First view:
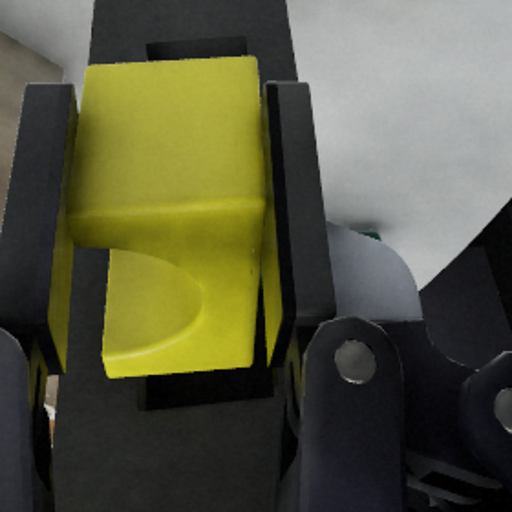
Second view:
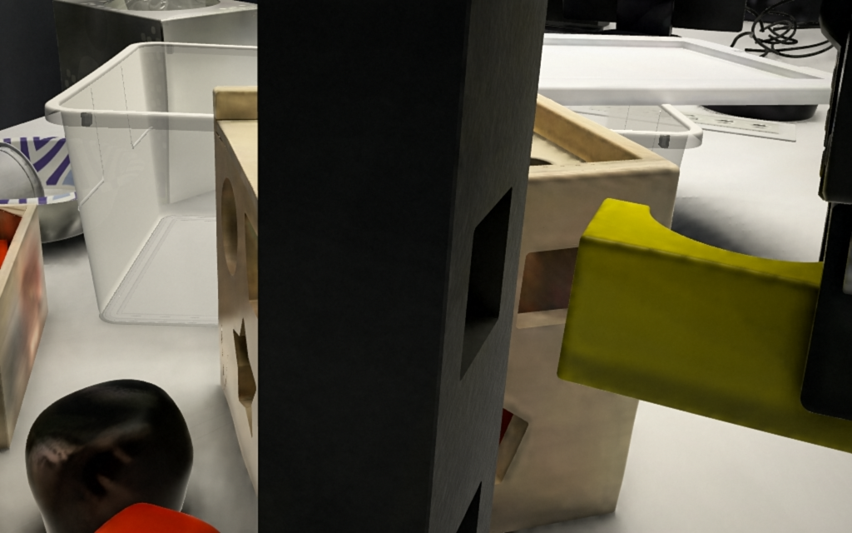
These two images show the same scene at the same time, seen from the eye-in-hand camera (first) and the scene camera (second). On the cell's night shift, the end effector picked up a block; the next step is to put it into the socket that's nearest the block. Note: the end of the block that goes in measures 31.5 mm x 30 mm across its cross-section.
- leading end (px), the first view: (181, 300)
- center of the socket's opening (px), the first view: (206, 329)
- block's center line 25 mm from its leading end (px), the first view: (176, 240)
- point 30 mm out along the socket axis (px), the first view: (201, 270)
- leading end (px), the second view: (580, 284)
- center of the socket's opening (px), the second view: (487, 280)
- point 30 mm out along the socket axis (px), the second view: (629, 306)
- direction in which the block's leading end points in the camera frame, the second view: [-0.94, -0.21, 0.28]
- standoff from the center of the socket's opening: 19.0 mm
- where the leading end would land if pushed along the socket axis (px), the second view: (493, 268)
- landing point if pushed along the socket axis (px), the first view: (186, 335)

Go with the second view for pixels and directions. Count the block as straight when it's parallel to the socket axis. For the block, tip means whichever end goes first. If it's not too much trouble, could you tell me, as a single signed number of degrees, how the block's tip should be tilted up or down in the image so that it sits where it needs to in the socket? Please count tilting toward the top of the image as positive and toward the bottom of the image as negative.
-2°

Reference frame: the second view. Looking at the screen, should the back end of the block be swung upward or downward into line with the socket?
upward

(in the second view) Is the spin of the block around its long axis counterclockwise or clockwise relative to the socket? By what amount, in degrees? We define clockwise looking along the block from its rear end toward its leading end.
1 deg clockwise

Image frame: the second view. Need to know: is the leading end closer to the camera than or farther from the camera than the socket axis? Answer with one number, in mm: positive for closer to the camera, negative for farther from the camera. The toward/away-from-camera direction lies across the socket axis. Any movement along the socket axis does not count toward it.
-4.0

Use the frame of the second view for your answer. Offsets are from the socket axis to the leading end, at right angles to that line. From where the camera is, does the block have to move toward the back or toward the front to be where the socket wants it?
front

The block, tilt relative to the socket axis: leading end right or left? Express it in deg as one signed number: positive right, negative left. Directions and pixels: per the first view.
-1
